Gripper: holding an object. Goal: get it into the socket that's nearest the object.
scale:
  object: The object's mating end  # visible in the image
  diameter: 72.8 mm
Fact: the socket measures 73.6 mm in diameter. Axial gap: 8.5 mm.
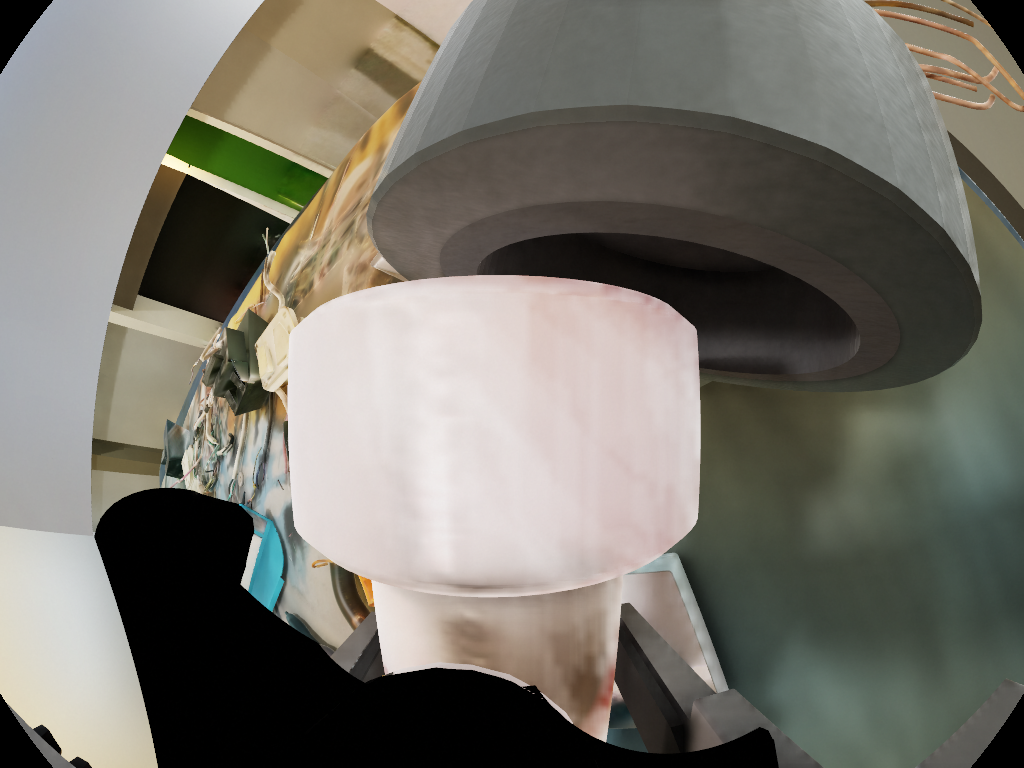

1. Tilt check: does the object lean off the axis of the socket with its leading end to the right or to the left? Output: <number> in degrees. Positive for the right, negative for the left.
-14
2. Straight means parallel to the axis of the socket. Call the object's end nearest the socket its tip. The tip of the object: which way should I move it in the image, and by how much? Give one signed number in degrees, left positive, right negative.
-14°
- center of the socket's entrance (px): (665, 326)
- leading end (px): (493, 330)
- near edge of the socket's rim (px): (743, 255)
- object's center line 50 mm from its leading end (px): (497, 588)
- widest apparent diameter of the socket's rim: 389 px
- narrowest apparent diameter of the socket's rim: 122 px
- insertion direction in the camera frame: [0.23, -0.97, 0.05]
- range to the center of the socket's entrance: 8.1 cm
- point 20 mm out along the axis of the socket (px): (644, 429)
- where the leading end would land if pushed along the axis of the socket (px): (503, 287)
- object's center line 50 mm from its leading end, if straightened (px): (435, 579)
